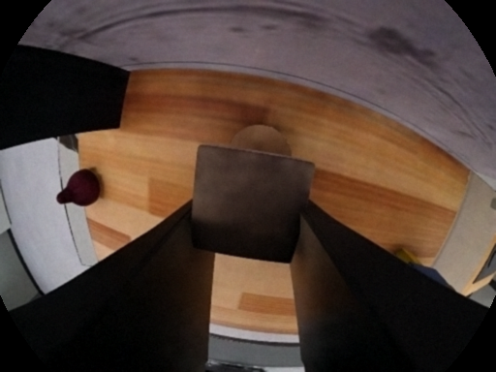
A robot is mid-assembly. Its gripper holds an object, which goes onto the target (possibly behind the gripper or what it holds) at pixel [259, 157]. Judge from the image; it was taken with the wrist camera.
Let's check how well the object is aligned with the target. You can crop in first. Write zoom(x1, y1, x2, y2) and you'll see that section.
zoom(150, 70, 340, 260)
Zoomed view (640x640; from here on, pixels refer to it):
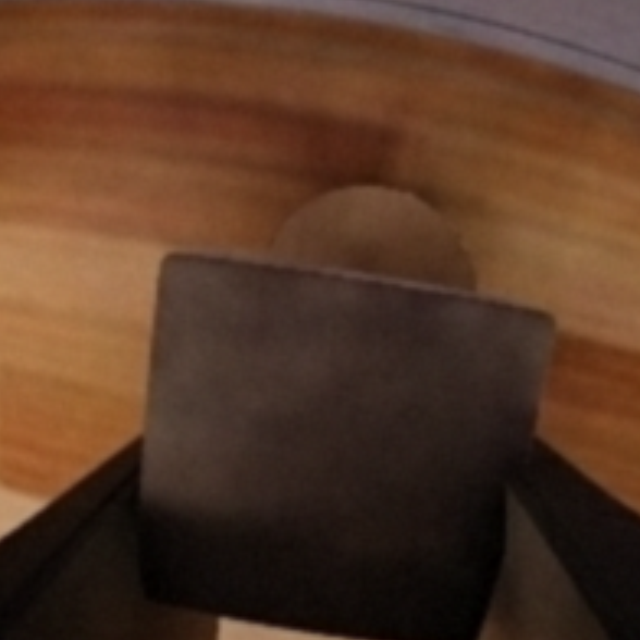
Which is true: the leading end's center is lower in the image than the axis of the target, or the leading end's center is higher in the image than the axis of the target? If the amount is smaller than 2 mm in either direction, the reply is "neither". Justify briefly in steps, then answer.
Leading end at (336, 426), target at (367, 295)
Gap along the axis ≈ 26.8 mm
Pushed straight on, it lands at (348, 354)
Its miss has a component of 59.1 px toward the bottom of the picture
Scale that way ≈ 7.47 px/mm
Offset = 59.1 / 7.47 = 7.9 mm
=> Lower
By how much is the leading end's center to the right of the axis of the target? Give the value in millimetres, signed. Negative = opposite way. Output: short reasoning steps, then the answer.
Leading end at (336, 426), target at (367, 295)
Gap along the axis ≈ 26.8 mm
Pushed straight on, it lands at (348, 354)
Its miss has a component of 18.2 px to the left
Scale that way ≈ 7.64 px/mm
Offset = 18.2 / 7.64 = 2.4 mm
=> -2.4
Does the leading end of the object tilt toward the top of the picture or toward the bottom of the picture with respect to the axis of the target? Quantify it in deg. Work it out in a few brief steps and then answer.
Leading end at (336, 426)
10 mm back along its center line: (331, 462)
If it were straight, that would be at (328, 471)
The difference has a component of 9.3 px toward the top of the picture
At about 11.79 px/mm, that's 9.3 / 11.79 = 0.8 mm
Its rear end leans asin(0.8 / 10) = 5° that way, so its leading end points toward the bottom of the picture
=> Down, 5°
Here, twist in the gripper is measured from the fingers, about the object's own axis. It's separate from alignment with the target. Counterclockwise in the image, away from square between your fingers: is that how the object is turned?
No
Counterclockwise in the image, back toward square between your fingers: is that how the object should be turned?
Yes
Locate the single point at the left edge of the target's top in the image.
(257, 294)
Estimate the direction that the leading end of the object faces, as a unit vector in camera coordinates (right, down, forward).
[0.05, -0.23, 0.97]
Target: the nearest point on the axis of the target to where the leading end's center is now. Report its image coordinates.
(363, 342)
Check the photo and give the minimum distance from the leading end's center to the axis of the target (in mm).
8.3 mm
